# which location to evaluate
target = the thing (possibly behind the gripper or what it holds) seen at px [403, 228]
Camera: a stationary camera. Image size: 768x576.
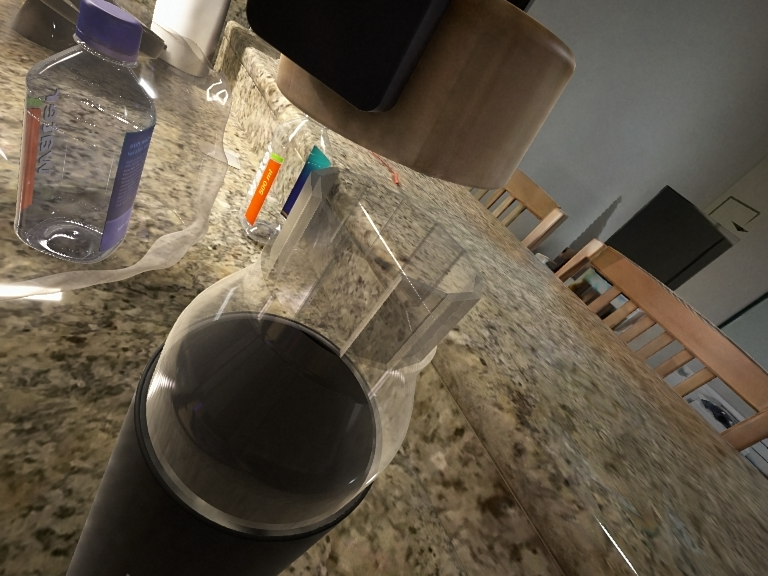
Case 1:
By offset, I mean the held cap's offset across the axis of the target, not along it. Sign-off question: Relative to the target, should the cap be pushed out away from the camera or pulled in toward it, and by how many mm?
In toward the camera, 7.0 mm
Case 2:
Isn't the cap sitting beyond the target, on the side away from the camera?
Yes
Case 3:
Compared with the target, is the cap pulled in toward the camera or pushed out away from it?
Pushed out
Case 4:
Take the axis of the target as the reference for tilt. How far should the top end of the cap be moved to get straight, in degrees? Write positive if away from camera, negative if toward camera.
+3.1°
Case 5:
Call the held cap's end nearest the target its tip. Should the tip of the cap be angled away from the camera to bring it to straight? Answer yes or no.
no
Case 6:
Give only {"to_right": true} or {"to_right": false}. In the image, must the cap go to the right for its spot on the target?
{"to_right": true}
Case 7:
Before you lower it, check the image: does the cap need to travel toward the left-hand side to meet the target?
No
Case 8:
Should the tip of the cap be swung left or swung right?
It should be swung left.
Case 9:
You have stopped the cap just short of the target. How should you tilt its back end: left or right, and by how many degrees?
Right, 9.9°
